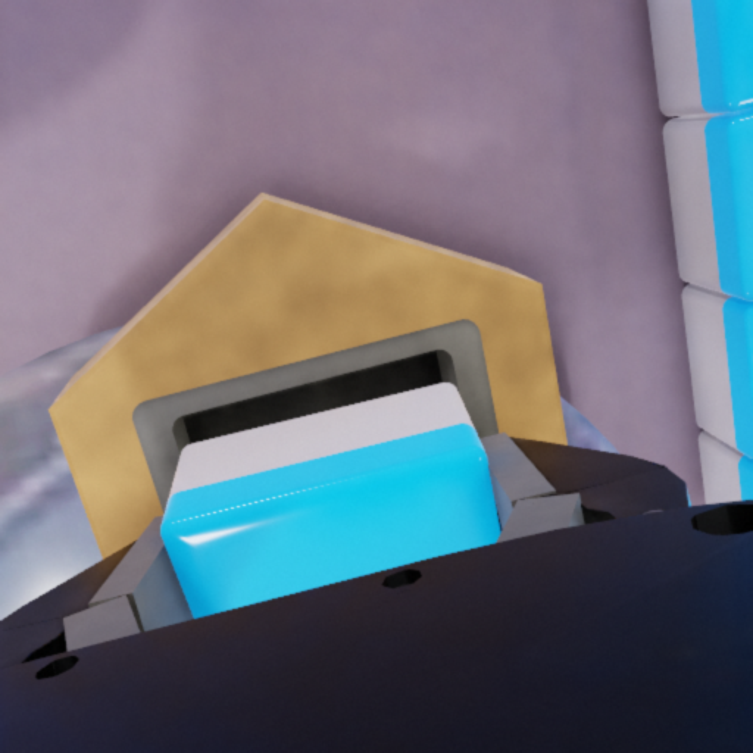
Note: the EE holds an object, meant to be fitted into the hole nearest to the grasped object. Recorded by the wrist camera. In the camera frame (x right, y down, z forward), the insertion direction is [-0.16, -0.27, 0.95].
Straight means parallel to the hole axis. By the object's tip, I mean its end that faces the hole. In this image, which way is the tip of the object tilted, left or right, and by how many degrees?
Right, 5 degrees
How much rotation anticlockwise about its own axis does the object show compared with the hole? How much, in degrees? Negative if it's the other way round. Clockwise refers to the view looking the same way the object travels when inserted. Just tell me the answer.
+1
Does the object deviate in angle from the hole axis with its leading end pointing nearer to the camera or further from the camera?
nearer
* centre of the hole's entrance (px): (335, 477)
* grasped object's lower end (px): (339, 494)
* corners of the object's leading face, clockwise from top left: (178, 443), (454, 376), (487, 541), (235, 601)
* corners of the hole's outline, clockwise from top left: (168, 419), (449, 346), (486, 528), (226, 601)
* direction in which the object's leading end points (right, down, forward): [-0.09, -0.39, 0.92]
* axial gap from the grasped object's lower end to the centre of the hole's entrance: 9 mm
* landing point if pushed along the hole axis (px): (335, 477)
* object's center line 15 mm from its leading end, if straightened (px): (350, 530)
